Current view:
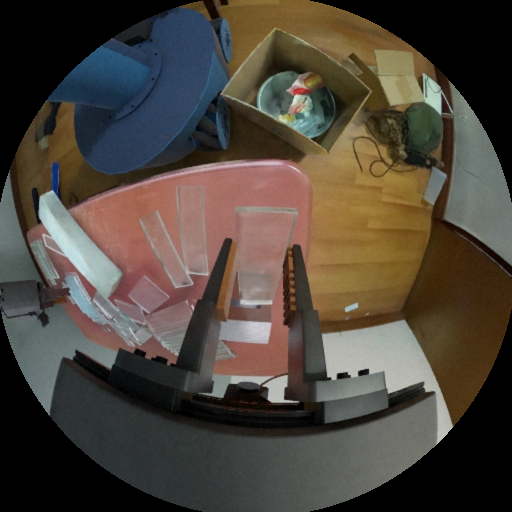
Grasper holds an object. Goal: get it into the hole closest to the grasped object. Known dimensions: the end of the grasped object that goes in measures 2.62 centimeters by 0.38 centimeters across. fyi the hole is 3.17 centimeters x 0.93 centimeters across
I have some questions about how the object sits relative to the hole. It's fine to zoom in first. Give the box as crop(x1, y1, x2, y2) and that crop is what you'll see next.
crop(190, 180, 370, 360)
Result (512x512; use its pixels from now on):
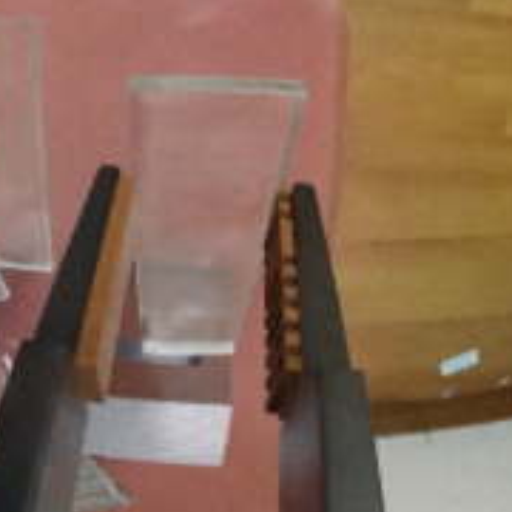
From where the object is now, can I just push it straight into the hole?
Not yet. Swing the object's back end 21 degrees away from the viewer, pivoting on its leading end. Twist it 5 degrees clockwise, as seen from its back end. Move the object 11 mm to the left. Then guide it straight in.
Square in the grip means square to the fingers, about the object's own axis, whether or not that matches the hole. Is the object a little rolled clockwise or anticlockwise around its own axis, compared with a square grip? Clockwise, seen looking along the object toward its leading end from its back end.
Anticlockwise
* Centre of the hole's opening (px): (149, 351)
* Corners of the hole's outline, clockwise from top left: (99, 335), (203, 344), (202, 366), (94, 357)
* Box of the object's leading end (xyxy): [143, 341, 233, 354]
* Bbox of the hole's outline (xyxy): [94, 335, 203, 366]
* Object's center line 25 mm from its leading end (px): (192, 308)
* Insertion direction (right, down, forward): [-0.05, 0.86, 0.50]
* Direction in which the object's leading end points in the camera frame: [-0.04, 0.62, 0.78]
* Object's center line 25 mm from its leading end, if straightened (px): (192, 280)
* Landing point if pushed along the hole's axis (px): (187, 355)
